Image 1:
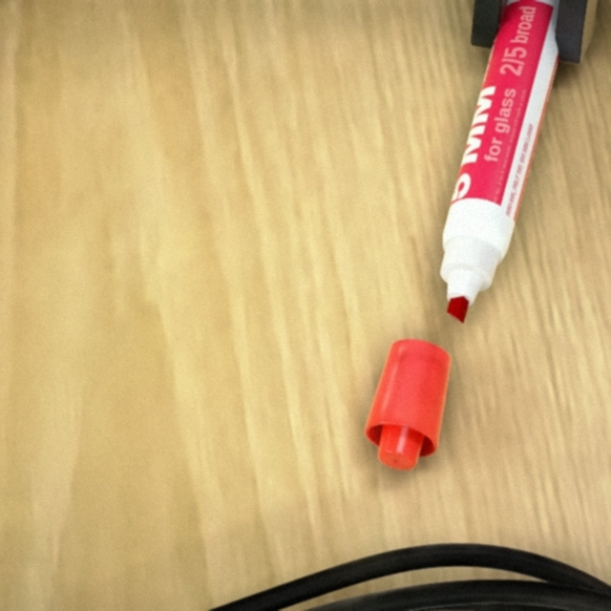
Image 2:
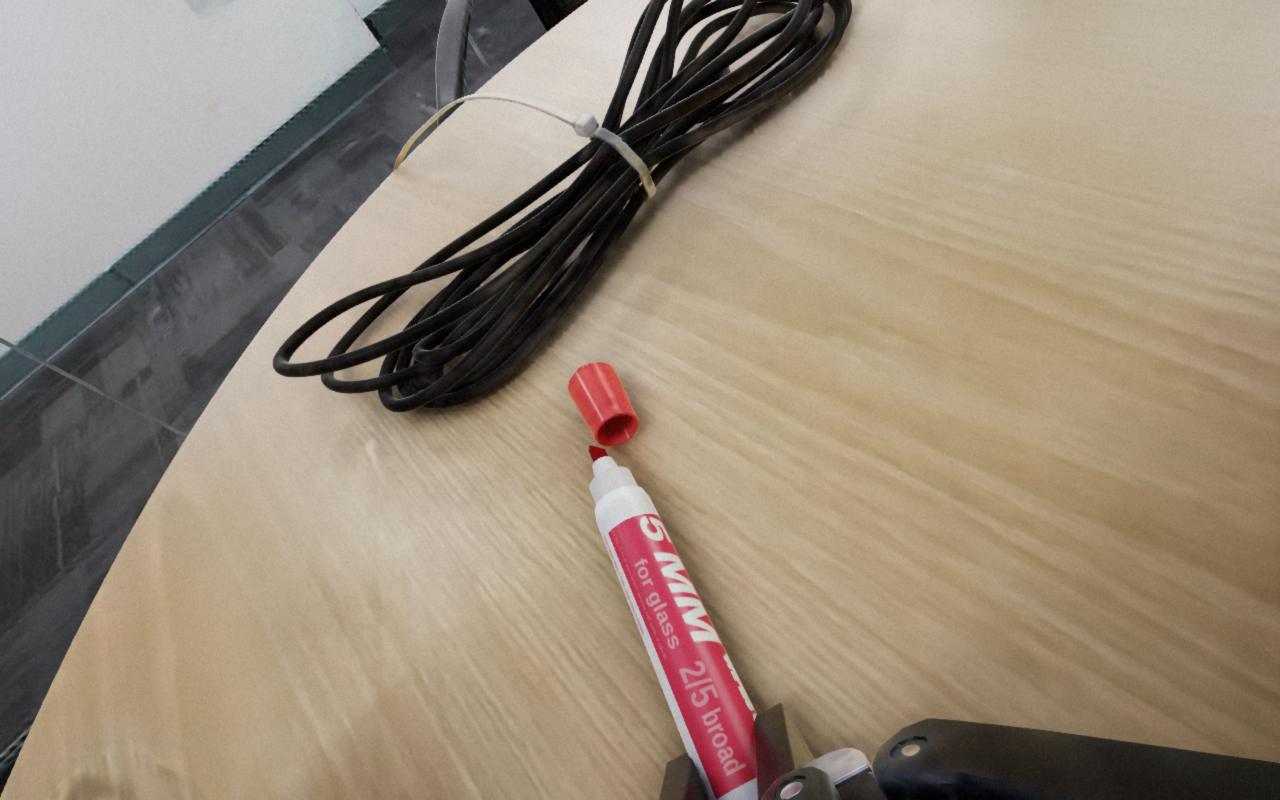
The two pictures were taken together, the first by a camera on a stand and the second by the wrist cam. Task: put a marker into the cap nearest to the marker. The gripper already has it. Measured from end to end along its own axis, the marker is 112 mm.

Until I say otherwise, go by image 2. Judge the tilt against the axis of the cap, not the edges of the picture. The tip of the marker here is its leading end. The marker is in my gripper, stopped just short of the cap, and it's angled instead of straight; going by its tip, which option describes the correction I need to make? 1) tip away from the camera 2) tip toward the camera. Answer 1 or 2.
1

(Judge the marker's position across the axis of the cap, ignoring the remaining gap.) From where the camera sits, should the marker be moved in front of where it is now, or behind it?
behind

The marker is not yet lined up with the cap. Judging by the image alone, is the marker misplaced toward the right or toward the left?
Toward the left

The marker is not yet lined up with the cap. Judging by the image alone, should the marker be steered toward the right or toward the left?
Toward the right
